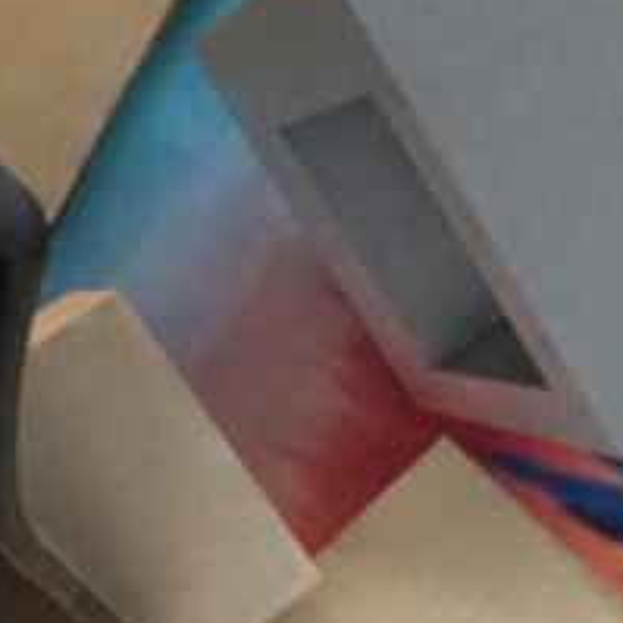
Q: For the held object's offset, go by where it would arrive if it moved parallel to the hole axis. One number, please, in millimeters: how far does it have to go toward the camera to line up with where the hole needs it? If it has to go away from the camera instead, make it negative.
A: +5 mm

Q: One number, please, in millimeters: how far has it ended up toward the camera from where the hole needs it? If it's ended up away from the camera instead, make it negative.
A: -5 mm

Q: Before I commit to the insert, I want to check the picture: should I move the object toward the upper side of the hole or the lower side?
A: Move it toward the upper side in the picture.
